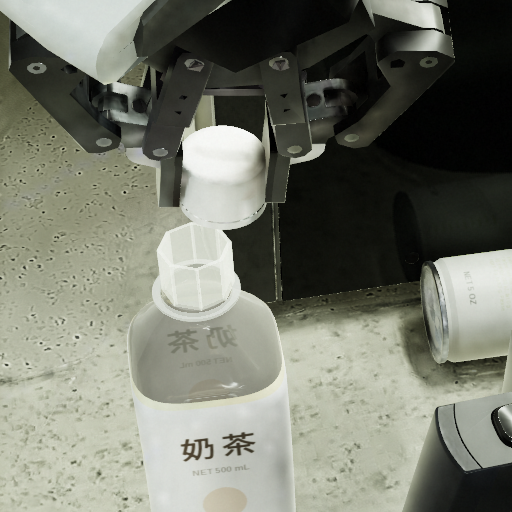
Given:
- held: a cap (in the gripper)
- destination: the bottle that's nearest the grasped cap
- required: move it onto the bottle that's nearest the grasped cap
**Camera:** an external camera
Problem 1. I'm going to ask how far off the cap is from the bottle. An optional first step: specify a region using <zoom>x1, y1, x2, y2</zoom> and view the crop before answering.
<zoom>130, 130, 340, 340</zoom>
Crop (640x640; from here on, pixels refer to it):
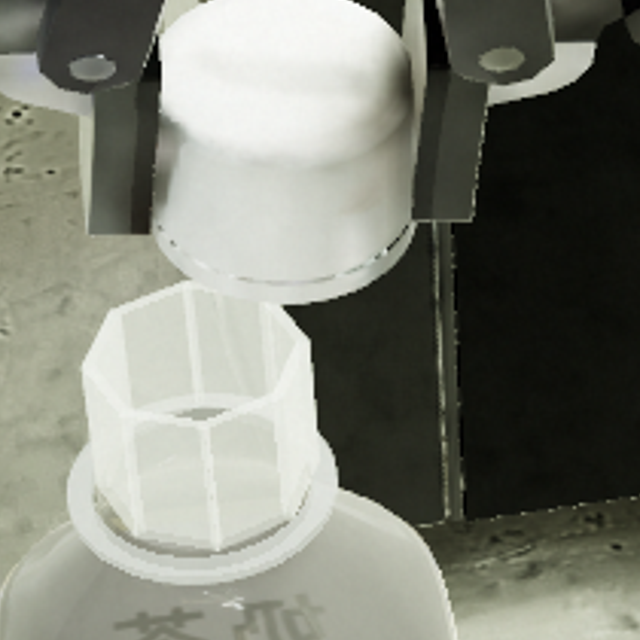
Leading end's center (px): (282, 214)
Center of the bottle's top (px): (196, 352)
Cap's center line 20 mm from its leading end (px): (281, 83)
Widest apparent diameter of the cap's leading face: 268 px
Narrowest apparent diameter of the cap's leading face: 179 px
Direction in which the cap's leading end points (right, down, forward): [-0.01, 0.72, 0.70]
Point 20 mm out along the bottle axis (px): (183, 220)
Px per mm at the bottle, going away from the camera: 5.7
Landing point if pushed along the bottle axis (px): (287, 270)
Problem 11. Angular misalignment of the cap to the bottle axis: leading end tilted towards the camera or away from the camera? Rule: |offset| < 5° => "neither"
neither
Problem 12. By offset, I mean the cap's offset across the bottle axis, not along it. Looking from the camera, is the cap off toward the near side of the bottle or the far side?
Far side
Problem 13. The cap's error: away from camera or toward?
Away from the camera.
